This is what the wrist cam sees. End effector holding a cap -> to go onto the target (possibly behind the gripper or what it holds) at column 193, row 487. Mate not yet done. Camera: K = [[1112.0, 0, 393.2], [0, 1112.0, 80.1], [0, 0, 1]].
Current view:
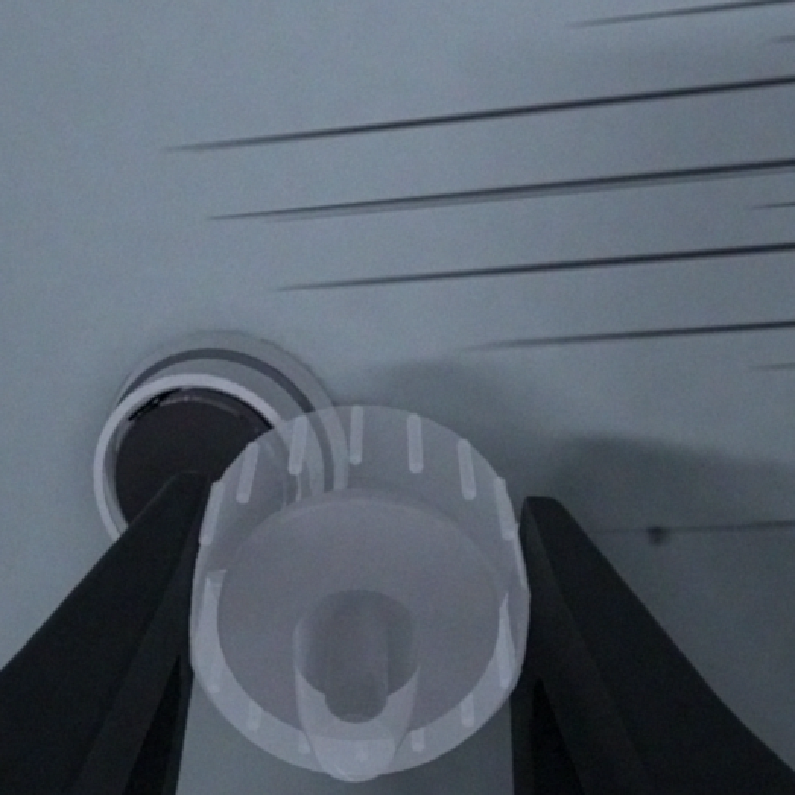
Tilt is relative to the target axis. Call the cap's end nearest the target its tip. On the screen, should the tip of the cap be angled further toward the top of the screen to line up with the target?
No

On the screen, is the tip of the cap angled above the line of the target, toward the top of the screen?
Yes

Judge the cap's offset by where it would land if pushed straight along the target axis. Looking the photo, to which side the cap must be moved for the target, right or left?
Left

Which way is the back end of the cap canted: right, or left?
It's canted right.

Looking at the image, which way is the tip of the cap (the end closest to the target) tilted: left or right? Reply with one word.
left
